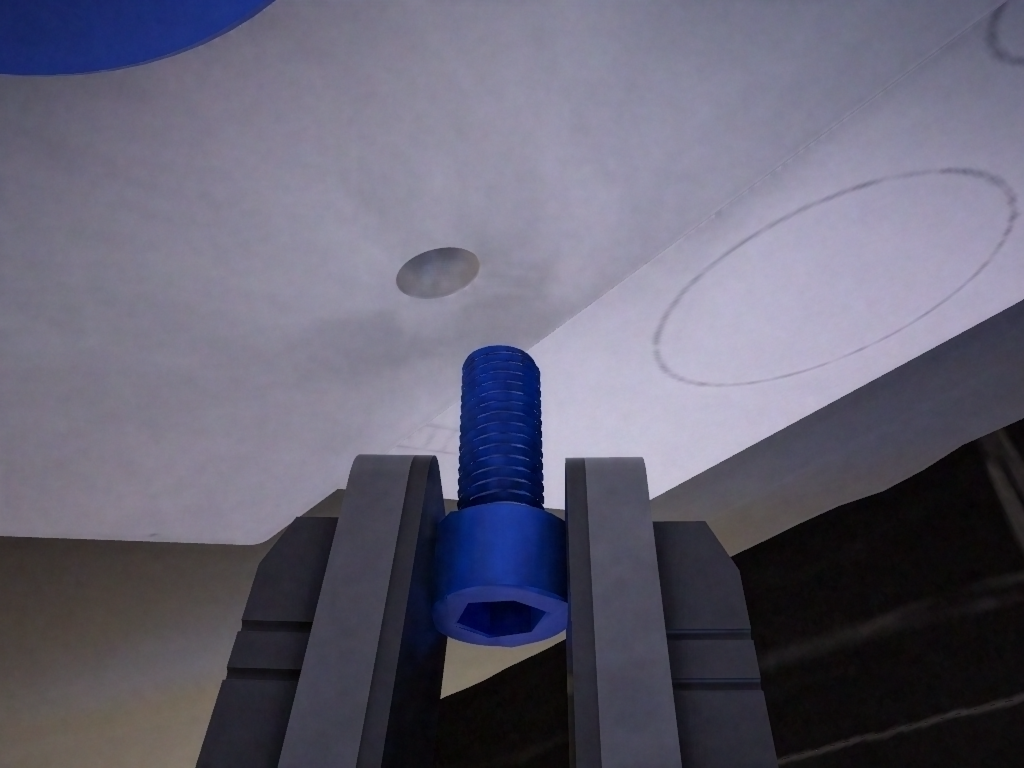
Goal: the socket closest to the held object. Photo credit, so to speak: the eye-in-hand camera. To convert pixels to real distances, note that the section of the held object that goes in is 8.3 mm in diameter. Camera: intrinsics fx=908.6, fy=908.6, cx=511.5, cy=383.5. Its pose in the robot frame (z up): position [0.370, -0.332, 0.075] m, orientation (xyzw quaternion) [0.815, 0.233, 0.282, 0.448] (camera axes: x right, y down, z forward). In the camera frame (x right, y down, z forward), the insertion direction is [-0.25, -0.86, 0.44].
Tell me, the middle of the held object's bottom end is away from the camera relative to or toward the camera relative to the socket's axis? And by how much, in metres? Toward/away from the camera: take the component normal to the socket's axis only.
Away, 0.0049 m

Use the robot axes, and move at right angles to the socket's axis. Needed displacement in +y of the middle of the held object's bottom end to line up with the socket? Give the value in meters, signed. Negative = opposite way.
0.0007

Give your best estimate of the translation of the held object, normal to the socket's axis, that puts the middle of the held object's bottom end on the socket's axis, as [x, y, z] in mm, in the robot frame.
[-6.1, 0.7, 0.0]

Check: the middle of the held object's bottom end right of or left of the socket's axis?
Right

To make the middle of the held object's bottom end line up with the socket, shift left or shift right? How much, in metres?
Left, 0.0037 m

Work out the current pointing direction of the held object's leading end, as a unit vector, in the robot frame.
[0.31, -0.01, -0.95]

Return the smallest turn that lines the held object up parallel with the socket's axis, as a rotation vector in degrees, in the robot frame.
[0, 18, 0]

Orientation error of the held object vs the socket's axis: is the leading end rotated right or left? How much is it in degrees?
Right, 12.3°

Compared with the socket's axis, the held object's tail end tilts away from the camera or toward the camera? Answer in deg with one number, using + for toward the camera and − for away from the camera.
13.7

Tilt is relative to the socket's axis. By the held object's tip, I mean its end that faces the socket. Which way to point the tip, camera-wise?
Toward the camera.
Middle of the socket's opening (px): (438, 274)
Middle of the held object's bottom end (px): (501, 369)
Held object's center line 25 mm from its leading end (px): (502, 583)
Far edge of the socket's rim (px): (445, 296)
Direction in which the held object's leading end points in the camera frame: [-0.01, -0.78, 0.63]
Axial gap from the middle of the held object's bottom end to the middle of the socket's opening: 0.0105 m
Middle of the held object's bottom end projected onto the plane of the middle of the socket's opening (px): (478, 289)
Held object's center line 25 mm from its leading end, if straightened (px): (565, 595)
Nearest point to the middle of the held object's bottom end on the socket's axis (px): (461, 358)
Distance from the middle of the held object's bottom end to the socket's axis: 0.0062 m
